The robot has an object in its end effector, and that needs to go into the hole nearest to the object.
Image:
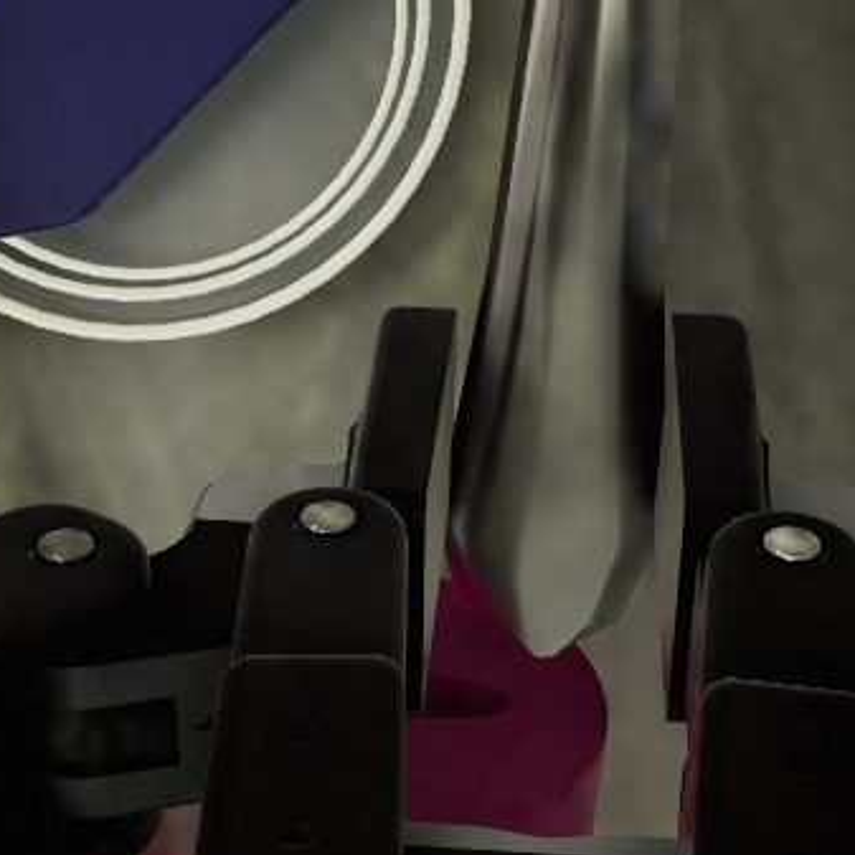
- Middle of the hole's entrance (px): [407, 694]
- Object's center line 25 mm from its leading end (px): [558, 453]
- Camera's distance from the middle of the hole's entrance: 21.8 cm
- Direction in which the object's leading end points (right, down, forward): [-0.03, 0.77, 0.63]
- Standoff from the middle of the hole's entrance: 14.8 mm
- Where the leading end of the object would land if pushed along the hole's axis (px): [528, 742]
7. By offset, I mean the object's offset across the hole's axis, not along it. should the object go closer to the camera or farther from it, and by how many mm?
farther from the camera, 6.2 mm
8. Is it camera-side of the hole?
Yes.
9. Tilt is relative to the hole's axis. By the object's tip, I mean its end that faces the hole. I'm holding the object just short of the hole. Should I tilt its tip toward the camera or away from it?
Toward the camera.
